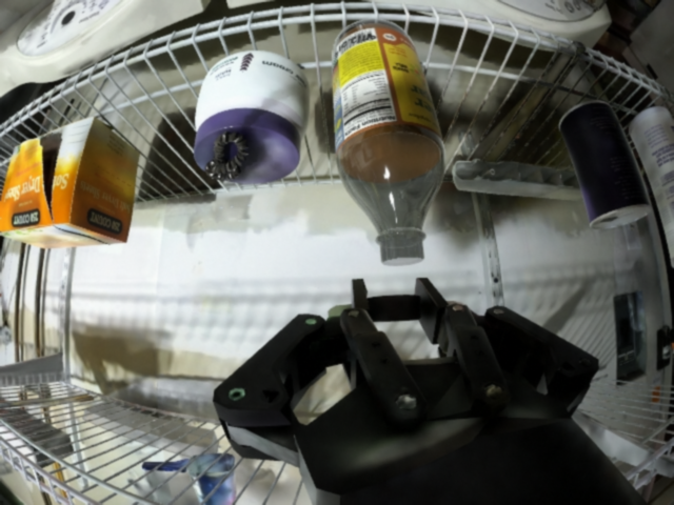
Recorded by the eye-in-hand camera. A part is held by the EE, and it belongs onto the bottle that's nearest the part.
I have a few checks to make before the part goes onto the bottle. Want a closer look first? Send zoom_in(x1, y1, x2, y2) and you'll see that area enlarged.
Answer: zoom_in(320, 240, 440, 360)
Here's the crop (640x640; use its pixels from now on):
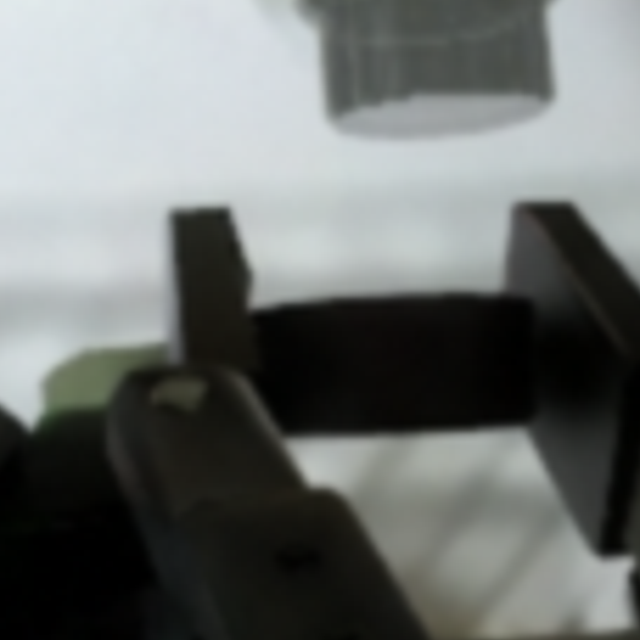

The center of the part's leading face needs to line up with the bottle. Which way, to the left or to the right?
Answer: Right

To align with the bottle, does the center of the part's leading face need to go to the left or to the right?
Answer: Right

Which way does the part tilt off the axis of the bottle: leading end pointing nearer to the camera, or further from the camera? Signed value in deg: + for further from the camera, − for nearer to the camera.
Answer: 1

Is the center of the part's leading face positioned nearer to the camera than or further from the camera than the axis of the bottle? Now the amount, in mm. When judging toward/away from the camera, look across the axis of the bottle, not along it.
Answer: Unclear from this view: somewhere between 6.0 mm nearer and 7.0 mm further. A closer look or another angle would help.
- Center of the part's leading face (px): (387, 309)
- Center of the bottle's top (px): (439, 119)
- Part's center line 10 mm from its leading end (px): (391, 406)
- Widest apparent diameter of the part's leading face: 293 px
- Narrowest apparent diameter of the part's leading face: 29 px
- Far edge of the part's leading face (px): (391, 322)
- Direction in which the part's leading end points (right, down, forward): [-0.01, -0.97, 0.25]
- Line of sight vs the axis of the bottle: 78°
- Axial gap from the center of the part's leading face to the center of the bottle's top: 19.8 mm
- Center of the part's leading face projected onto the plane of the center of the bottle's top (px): (376, 120)
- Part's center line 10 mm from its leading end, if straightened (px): (392, 406)
